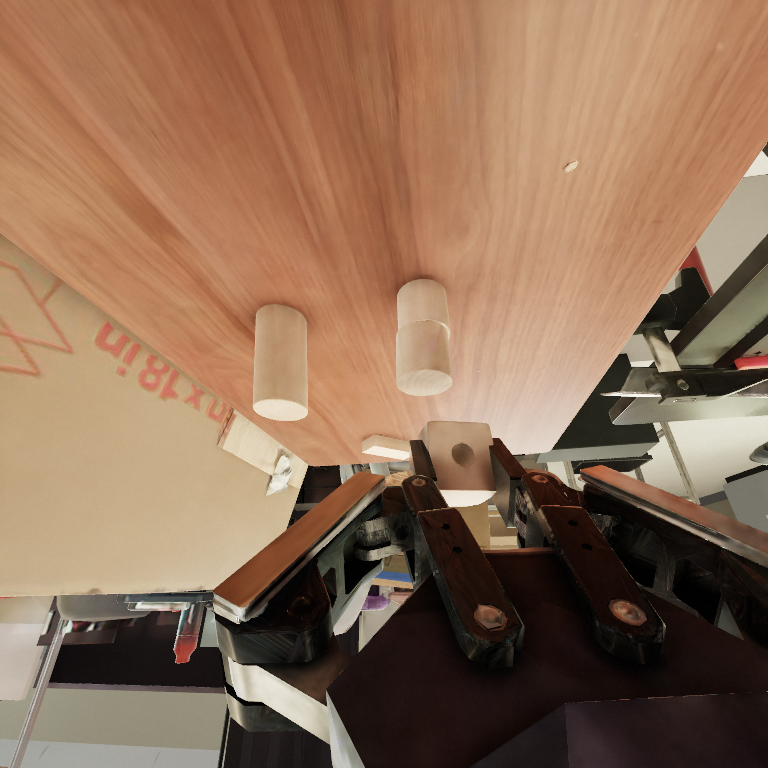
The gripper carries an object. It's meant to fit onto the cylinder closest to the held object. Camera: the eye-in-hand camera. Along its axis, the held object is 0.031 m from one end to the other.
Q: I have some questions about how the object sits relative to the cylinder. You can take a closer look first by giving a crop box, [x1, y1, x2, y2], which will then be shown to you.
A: [310, 310, 540, 540]
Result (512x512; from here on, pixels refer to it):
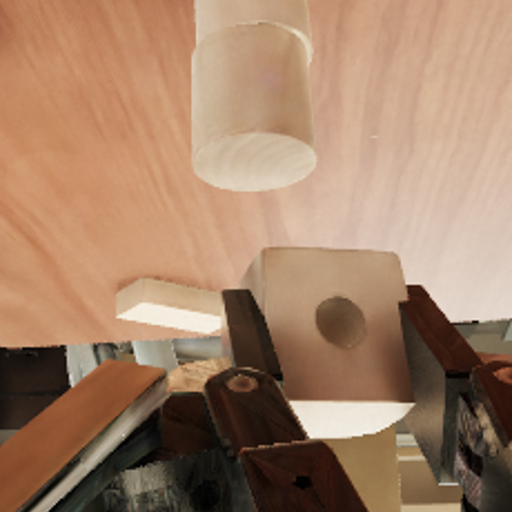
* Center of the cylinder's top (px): (254, 164)
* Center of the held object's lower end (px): (308, 275)
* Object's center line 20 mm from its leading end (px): (319, 368)
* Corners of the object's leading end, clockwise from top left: (259, 244), (400, 250), (351, 302), (227, 298)
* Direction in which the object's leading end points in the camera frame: [-0.02, -0.86, 0.51]
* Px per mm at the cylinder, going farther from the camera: 2.0
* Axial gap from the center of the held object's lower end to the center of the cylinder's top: 28.1 mm
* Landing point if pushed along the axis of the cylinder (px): (297, 159)
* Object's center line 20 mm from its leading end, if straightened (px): (318, 370)
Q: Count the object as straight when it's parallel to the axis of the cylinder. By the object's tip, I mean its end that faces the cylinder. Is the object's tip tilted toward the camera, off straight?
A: No.
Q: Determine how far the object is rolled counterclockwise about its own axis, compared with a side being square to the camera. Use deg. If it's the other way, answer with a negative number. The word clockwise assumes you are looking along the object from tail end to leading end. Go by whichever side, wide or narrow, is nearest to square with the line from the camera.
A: -20
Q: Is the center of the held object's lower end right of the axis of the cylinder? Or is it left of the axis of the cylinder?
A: Right
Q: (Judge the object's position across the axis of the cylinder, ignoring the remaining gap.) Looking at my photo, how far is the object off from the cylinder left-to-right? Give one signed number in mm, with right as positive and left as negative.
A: +9.9 mm
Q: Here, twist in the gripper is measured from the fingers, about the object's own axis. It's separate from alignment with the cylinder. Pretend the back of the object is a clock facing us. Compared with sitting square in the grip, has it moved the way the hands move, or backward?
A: It has moved the way the hands move, 9°.
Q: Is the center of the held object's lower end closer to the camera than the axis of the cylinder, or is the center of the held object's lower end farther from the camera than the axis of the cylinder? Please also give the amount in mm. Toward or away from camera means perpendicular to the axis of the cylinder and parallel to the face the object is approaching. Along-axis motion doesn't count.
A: 0.9 mm closer
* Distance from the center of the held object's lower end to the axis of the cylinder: 9.9 mm
